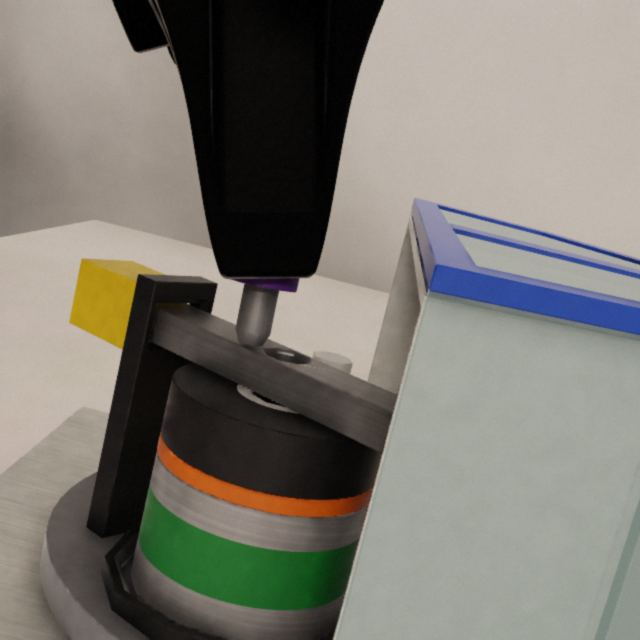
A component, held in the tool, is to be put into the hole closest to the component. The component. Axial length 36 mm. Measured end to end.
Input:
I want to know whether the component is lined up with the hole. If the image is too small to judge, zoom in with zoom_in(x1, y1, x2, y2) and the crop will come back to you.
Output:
zoom_in(190, 220, 360, 390)
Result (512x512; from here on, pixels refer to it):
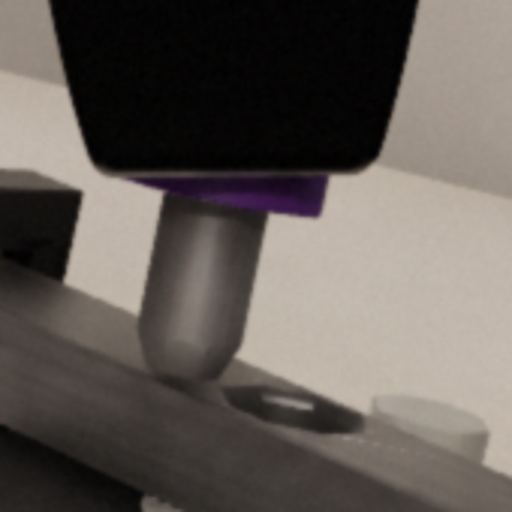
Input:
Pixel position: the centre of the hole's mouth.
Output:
(293, 409)
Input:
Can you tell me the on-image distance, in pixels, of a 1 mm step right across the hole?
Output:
13.0
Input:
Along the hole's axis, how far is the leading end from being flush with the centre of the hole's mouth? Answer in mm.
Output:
0.9 mm
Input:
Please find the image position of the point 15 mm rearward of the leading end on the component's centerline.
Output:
(220, 182)
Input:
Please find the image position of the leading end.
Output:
(182, 373)
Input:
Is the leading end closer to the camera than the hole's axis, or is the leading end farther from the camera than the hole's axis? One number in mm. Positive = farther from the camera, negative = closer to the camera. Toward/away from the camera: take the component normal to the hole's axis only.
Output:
-0.4
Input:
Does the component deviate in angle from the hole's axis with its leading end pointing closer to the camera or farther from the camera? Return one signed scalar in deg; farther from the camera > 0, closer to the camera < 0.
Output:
-5
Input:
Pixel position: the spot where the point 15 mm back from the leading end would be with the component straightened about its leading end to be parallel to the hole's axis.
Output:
(225, 185)
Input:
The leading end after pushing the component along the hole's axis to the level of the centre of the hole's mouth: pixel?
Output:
(179, 384)
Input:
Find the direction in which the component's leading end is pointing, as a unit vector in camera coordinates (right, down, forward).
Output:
[-0.20, 0.97, 0.11]
